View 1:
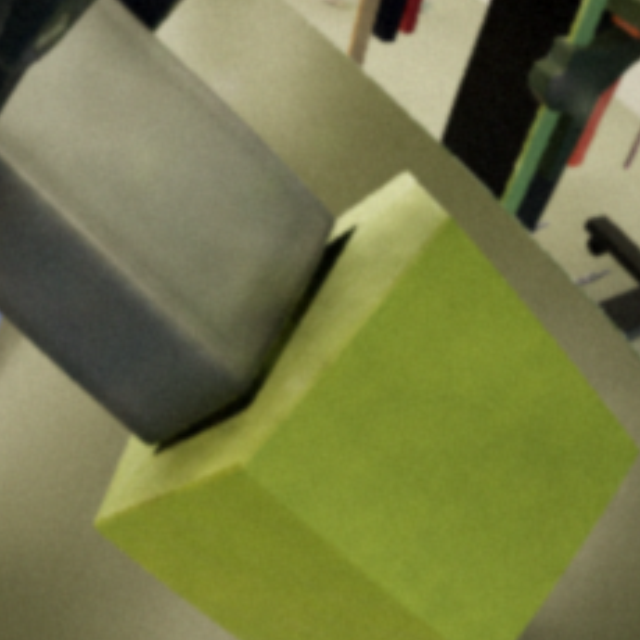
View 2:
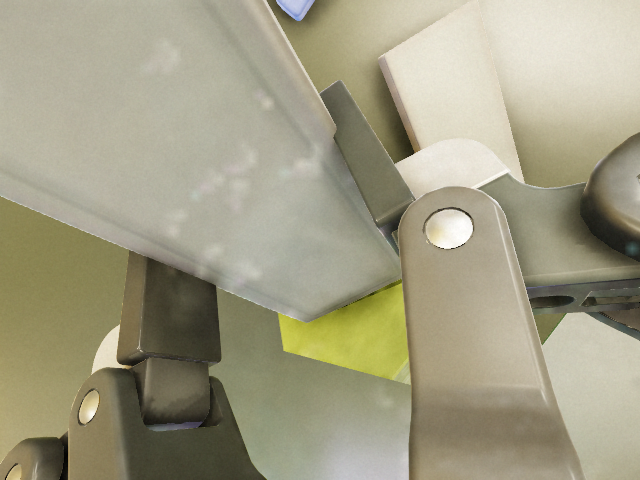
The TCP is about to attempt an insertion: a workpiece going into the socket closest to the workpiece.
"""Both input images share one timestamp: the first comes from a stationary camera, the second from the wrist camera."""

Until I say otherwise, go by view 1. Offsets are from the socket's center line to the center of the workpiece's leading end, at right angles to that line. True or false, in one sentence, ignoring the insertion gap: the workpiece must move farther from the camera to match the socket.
True, it must move farther from the camera.

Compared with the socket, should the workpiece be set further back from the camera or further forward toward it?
Further back
